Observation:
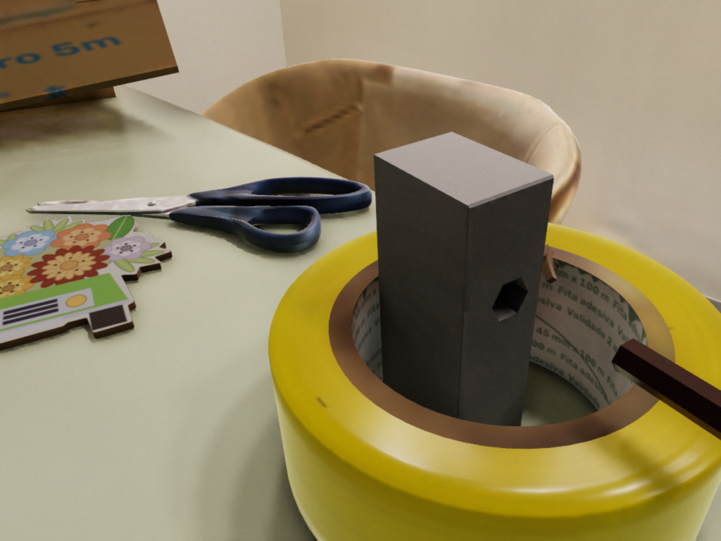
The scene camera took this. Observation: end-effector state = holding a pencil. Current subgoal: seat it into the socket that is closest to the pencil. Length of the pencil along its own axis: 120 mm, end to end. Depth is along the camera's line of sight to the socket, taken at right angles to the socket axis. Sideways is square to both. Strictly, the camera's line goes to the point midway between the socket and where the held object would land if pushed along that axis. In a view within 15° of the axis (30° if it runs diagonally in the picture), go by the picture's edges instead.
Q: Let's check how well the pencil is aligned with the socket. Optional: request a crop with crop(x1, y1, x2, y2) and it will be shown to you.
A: crop(421, 200, 721, 500)
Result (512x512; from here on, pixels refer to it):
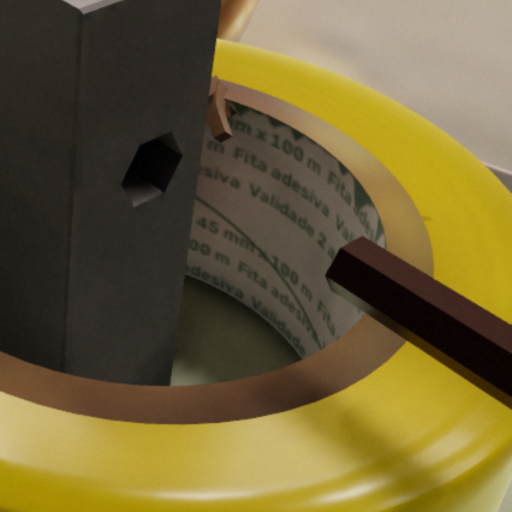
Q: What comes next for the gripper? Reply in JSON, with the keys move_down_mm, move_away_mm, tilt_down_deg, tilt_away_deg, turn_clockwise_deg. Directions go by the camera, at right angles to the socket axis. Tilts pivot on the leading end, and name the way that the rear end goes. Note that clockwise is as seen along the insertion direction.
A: {"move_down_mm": 3.6, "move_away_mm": 3.5, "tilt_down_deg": 0, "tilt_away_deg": 1, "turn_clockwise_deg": 0}
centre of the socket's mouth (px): (152, 169)
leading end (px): (345, 262)
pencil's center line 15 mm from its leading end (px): (462, 336)
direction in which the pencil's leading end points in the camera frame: [-0.52, -0.43, 0.74]
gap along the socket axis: 32 mm
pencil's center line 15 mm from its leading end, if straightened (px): (463, 337)
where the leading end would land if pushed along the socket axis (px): (154, 141)
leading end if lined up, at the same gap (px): (338, 293)
